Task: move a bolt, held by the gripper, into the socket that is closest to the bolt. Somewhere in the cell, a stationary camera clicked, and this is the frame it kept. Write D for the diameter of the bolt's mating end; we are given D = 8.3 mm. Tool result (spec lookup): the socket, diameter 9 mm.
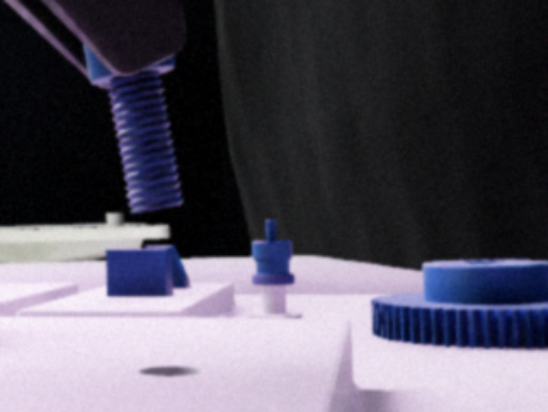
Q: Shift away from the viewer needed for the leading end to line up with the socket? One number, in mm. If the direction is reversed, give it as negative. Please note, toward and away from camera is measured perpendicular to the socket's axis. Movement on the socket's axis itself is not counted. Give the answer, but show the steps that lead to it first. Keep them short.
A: Leading end at (157, 208), socket at (171, 370)
Gap along the axis ≈ 23.5 mm
Pushed straight in, it lands at (162, 365)
Its miss has a component of 5.1 px away from the viewer
Scale that way ≈ 1.04 px/mm
Offset = 5.1 / 1.04 = 4.9 mm
Answer: -4.9
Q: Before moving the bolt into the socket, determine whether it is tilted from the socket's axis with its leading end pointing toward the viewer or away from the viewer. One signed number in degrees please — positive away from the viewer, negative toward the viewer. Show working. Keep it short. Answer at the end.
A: Leading end at (157, 208)
20 mm back along its center line: (134, 78)
If it were straight, that would be at (152, 76)
The difference has a component of 0.5 px toward the viewer
At about 0.95 px/mm, that's 0.5 / 0.95 = 0.5 mm
Its top leans asin(0.5 / 20) = 1° that way, so its leading end points away from the viewer
Answer: 1
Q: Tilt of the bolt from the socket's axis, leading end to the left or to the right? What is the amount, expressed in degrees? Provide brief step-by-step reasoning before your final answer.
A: Leading end at (157, 208)
20 mm back along its center line: (134, 78)
If it were straight, that would be at (152, 76)
The difference has a component of 18.6 px to the left
At about 6.68 px/mm, that's 18.6 / 6.68 = 2.8 mm
Its top leans asin(2.8 / 20) = 8° that way, so its leading end points to the right
Answer: right, 8°
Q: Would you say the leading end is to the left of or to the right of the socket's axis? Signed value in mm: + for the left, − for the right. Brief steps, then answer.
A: Leading end at (157, 208), socket at (171, 370)
Gap along the axis ≈ 23.5 mm
Pushed straight in, it lands at (162, 365)
Its miss has a component of 8.6 px to the left
Scale that way ≈ 6.85 px/mm
Offset = 8.6 / 6.85 = 1.3 mm
Answer: 1.3
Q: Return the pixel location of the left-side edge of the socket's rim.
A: (139, 370)
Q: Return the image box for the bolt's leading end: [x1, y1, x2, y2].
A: [129, 204, 184, 213]
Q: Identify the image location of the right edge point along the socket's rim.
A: (202, 370)
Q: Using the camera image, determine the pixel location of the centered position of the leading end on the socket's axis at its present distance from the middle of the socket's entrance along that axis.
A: (165, 208)
